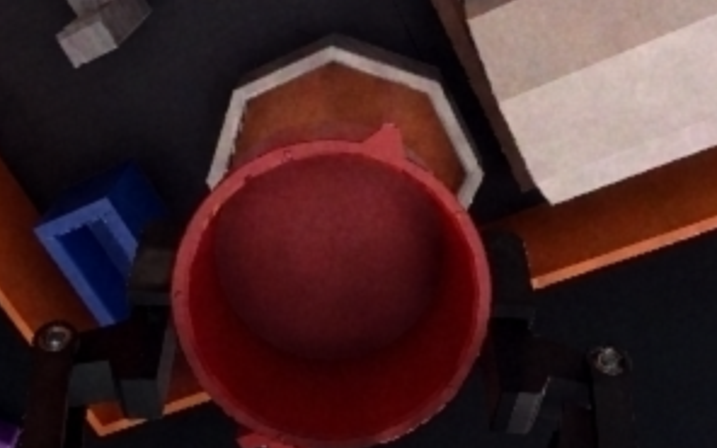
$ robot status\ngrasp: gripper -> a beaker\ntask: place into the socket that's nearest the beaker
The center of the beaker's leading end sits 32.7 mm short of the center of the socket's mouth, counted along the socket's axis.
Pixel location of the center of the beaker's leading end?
(329, 245)
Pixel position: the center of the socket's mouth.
(342, 179)
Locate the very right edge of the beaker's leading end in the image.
(452, 268)
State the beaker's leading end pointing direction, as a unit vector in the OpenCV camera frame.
[0.01, -0.10, 0.99]
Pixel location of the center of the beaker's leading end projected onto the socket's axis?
(329, 247)
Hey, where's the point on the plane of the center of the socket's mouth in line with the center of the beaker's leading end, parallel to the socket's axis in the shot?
(342, 177)
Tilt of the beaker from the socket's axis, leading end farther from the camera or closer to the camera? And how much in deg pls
Farther, 20°
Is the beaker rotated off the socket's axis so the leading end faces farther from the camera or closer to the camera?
Farther
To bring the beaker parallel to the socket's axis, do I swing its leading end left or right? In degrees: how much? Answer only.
Right, 3°
